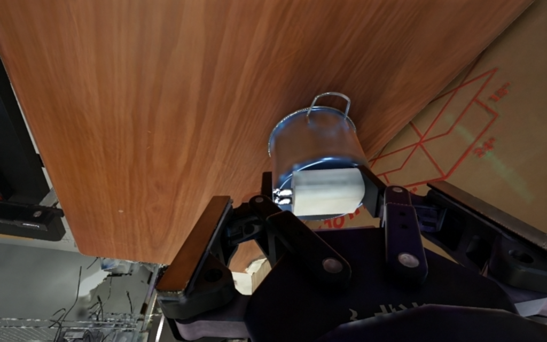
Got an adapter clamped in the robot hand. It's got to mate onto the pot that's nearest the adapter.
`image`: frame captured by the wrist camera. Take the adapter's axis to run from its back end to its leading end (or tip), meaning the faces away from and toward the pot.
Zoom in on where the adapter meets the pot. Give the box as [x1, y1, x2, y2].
[220, 10, 430, 220]
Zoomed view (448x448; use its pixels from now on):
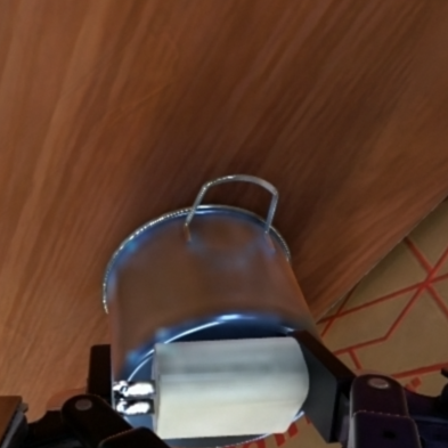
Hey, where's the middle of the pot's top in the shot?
(223, 397)
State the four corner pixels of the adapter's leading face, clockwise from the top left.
(154, 340), (291, 333), (269, 382), (150, 387)
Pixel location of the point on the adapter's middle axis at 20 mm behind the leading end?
(226, 410)
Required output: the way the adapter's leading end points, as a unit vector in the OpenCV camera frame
[-0.04, -0.80, 0.60]
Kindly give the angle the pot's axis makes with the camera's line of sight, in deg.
55°
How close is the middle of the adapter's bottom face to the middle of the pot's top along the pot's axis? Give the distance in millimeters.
3 mm
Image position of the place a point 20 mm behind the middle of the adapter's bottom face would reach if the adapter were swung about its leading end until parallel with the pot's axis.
(227, 407)
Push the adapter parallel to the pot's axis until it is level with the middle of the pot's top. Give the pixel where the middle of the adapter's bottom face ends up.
(214, 356)
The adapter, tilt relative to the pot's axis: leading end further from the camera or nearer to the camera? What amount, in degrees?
Nearer, 6°
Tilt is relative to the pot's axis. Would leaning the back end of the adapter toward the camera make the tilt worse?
No
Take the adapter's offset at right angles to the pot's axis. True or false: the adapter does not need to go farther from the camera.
False
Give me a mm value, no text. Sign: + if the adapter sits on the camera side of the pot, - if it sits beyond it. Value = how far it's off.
27
